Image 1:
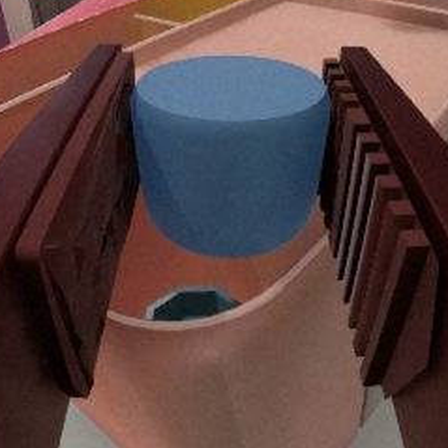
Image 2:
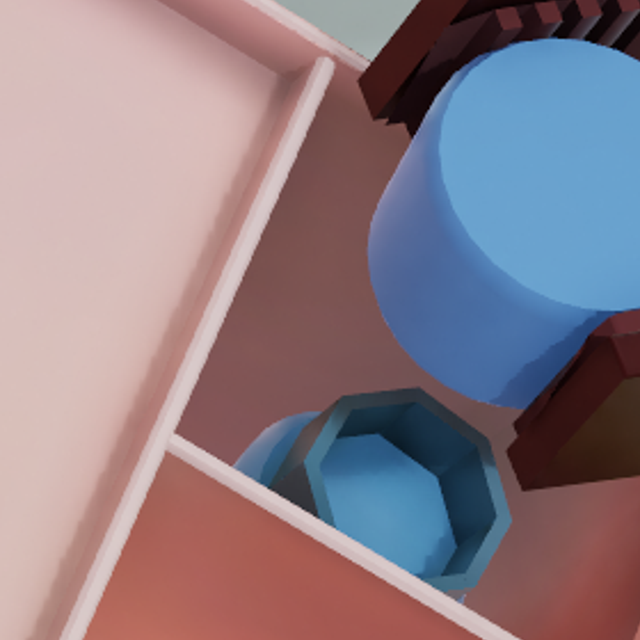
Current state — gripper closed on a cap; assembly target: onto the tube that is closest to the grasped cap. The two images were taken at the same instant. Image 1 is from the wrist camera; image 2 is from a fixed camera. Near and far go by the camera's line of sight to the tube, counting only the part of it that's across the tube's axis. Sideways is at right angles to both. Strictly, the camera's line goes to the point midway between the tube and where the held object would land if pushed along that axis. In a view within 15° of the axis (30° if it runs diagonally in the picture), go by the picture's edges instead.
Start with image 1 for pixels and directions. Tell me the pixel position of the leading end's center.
(229, 209)

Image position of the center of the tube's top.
(193, 323)

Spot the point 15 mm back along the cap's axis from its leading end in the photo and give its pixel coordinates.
(230, 122)

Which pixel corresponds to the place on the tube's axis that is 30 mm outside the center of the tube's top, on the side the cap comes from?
(164, 201)

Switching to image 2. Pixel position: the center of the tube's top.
(409, 490)

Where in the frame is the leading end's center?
(501, 285)

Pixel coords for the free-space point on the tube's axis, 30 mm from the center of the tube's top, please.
(560, 373)

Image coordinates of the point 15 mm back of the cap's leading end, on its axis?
(560, 206)

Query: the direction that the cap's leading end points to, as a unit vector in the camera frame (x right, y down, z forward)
[-0.37, 0.43, 0.82]

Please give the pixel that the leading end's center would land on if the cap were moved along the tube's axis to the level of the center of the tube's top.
(368, 392)

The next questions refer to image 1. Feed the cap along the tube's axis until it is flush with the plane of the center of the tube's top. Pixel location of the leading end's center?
(245, 316)

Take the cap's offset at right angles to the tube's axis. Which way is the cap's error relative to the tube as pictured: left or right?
Right

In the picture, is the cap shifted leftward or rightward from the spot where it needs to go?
It's shifted rightward.

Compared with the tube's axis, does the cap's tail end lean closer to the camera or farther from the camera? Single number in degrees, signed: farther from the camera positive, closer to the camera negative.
4

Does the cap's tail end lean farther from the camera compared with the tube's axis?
Yes

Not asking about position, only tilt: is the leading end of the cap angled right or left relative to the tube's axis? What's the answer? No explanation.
Left

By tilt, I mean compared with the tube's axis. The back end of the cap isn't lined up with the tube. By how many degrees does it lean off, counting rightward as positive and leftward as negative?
+7°

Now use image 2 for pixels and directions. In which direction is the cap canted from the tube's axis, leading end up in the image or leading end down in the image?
Down

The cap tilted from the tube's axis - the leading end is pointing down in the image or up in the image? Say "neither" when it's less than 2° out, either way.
Down
